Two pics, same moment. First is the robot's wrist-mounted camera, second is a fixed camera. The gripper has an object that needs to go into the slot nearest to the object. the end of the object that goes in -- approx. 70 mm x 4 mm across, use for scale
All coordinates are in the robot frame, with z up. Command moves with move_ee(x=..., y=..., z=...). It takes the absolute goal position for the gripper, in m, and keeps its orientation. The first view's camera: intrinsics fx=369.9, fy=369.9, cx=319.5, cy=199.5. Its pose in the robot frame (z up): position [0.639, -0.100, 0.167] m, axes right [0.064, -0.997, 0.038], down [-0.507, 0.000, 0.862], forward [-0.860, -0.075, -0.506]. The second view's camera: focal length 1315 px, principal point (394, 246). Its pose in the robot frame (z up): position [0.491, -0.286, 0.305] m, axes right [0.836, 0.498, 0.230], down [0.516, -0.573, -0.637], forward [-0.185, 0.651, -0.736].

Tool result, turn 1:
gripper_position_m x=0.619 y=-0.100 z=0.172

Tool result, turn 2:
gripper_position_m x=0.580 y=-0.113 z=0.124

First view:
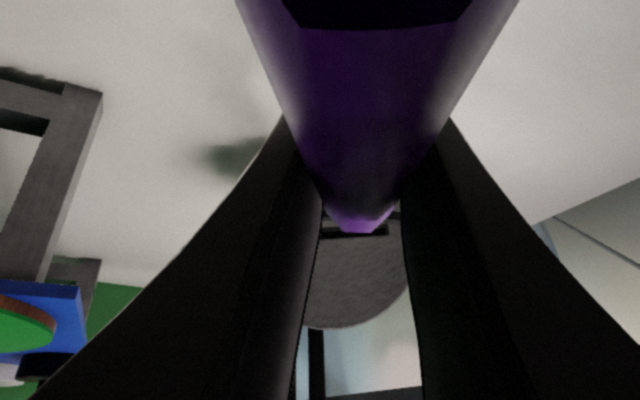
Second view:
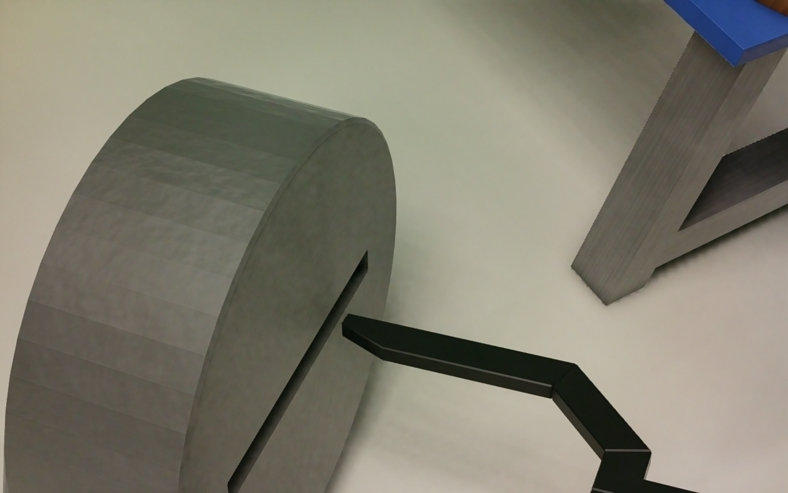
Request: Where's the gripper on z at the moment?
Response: 0.124 m

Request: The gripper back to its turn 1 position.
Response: move_ee(x=0.619, y=-0.100, z=0.172)

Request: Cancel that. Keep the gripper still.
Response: move_ee(x=0.580, y=-0.113, z=0.124)

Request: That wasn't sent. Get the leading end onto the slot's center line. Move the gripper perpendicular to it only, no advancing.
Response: move_ee(x=0.578, y=-0.097, z=0.122)
